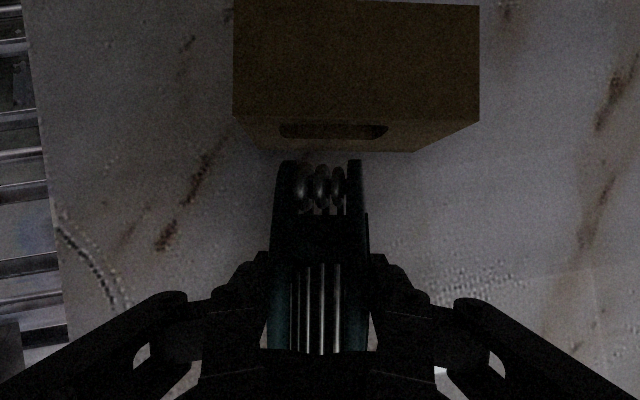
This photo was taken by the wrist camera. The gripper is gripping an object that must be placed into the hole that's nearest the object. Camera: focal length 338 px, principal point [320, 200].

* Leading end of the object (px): [321, 160]
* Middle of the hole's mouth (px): [332, 132]
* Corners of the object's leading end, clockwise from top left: [279, 158], [360, 157], [363, 161], [287, 162]
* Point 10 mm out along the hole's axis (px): [331, 155]
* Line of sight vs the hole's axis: 78 degrees
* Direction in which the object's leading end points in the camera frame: [0.02, -1.00, 0.03]
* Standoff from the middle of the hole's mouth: 11.9 mm
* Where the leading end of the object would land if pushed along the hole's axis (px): [322, 132]

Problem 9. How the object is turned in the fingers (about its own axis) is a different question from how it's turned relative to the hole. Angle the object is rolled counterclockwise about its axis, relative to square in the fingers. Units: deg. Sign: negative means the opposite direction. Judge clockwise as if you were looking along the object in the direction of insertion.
12

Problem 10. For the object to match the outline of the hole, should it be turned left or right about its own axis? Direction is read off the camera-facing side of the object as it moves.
Right

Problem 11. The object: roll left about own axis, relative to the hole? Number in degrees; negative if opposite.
16

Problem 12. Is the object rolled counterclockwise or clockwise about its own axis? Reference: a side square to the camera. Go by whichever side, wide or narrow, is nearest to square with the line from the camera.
Counterclockwise
